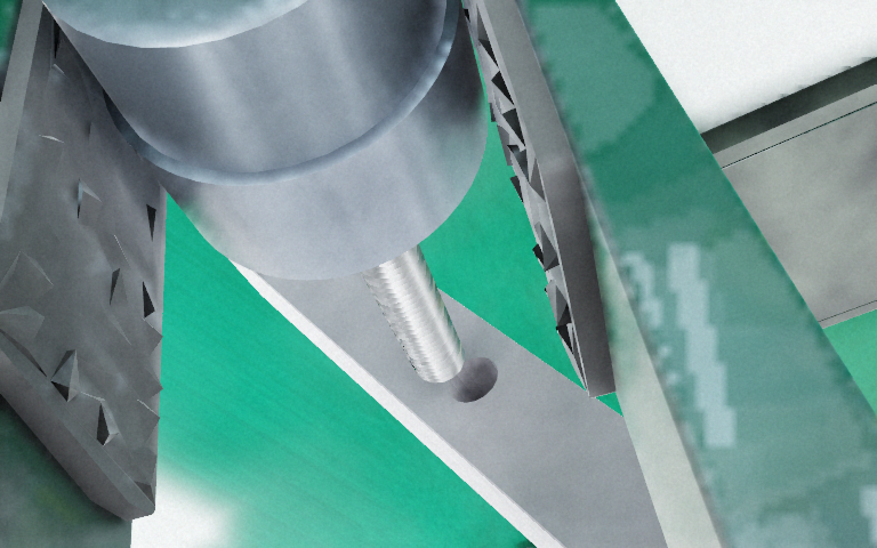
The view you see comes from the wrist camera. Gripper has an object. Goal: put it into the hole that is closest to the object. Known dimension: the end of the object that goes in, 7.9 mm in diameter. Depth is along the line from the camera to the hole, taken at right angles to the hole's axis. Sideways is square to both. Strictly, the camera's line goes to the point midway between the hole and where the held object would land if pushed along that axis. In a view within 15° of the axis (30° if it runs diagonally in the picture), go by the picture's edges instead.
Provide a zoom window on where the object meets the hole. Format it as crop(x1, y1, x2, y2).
crop(280, 80, 620, 420)
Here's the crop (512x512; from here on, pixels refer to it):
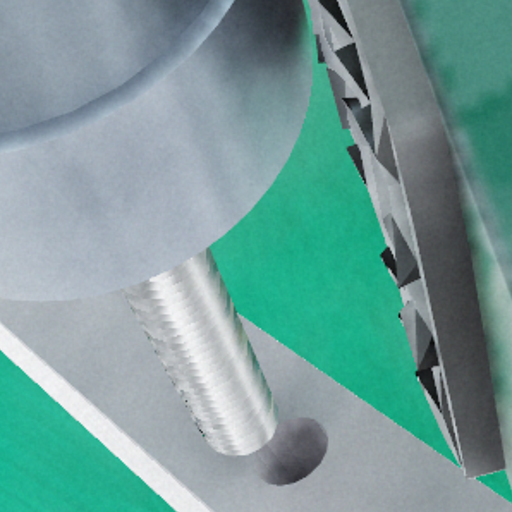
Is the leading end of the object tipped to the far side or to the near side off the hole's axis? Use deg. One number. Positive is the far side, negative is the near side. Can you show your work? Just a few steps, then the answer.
If it were straight, the object would be seen about 47° from end-on
It's seen about 25° from end-on
Its rear end leans 47 - 25 = 22° to the near side, so its leading end points to the far side
So: 22
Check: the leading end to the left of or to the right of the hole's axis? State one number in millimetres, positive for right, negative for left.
-2.2
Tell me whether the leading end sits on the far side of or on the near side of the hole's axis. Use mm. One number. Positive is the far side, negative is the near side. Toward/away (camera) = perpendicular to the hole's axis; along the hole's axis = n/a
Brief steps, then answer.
Leading end at [238, 417], hole at [290, 450]
Gap along the axis ≈ 11.5 mm
Pushed straight in, it lands at [287, 481]
Its miss has a component of 22.1 px to the near side
Scale that way ≈ 6.89 px/mm
Offset = 22.1 / 6.89 = 3.2 mm
So: -3.2
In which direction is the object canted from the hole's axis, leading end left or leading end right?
Left
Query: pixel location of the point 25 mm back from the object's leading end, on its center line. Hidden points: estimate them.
[184, 308]
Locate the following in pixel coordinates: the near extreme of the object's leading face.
[260, 448]
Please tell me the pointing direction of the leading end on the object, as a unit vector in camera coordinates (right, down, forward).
[0.18, 0.44, 0.88]
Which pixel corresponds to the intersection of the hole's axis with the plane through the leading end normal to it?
[242, 387]
